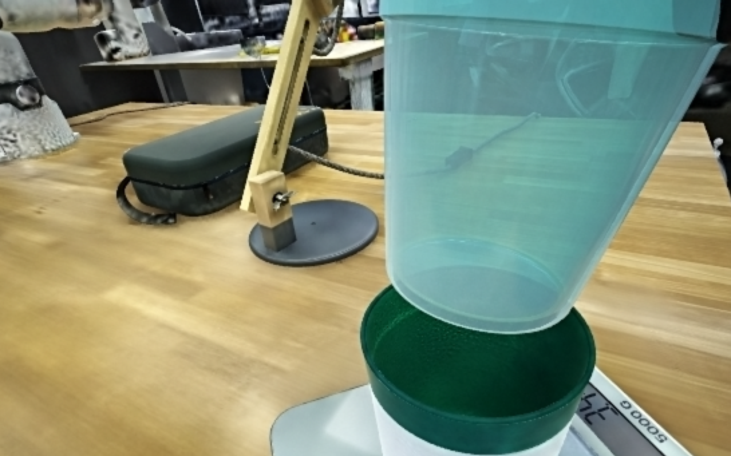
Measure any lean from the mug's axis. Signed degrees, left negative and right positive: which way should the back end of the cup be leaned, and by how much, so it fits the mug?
-8°

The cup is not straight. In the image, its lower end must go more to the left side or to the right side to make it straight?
right

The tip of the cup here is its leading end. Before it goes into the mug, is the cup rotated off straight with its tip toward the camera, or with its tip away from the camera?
It's rotated with its tip toward the camera.

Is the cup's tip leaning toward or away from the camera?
It's leaning toward the camera.

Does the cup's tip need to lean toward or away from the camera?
It needs to lean away from the camera.
